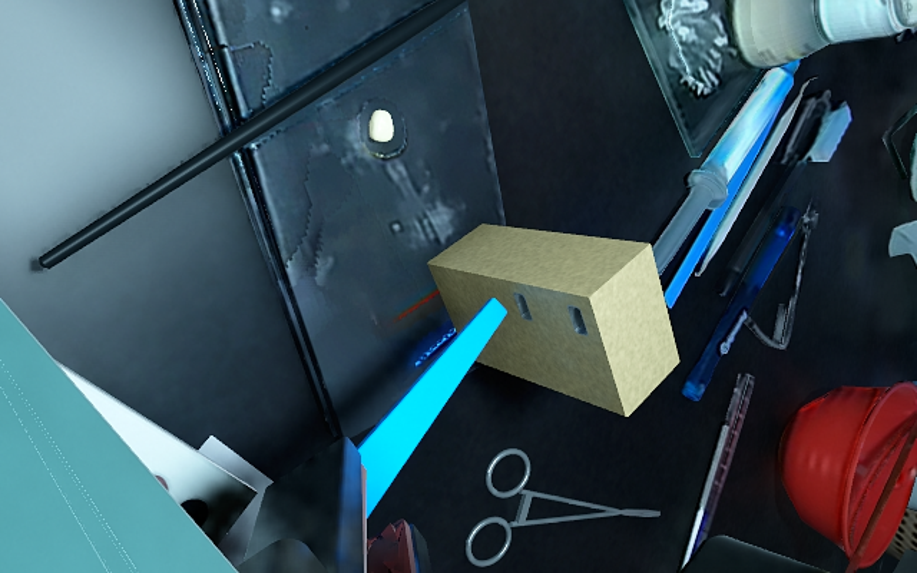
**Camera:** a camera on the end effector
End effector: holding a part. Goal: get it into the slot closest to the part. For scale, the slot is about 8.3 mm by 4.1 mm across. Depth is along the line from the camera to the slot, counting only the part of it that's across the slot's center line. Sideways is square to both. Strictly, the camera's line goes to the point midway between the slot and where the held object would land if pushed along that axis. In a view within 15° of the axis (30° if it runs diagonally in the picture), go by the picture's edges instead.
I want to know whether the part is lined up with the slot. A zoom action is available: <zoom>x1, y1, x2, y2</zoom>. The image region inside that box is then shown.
<zoom>390, 210, 570, 390</zoom>
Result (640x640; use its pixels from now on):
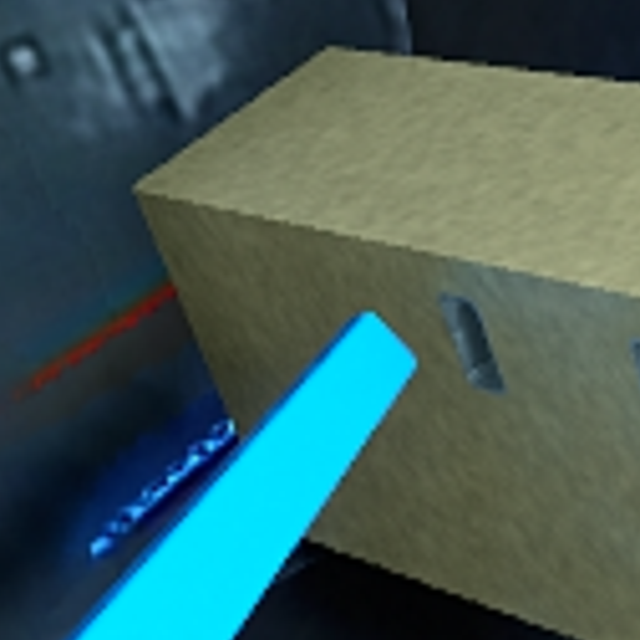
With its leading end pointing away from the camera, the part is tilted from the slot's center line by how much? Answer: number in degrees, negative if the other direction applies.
16.6
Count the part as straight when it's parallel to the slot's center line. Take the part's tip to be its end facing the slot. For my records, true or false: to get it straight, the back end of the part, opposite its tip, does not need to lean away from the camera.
False
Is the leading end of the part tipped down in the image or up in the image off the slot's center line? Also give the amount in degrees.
Up, 9.5 deg
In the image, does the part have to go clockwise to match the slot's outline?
Yes.
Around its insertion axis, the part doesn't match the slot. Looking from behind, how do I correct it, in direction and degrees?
Clockwise by 17.3°
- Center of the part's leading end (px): [387, 336]
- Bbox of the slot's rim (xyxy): [441, 298, 503, 390]
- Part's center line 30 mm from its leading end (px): [196, 584]
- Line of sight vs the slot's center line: 58.9 deg
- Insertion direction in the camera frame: [0.71, -0.53, 0.47]
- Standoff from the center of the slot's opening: 6.4 mm
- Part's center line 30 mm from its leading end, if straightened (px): [99, 570]
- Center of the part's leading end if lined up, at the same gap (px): [417, 390]
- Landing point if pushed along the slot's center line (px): [444, 291]
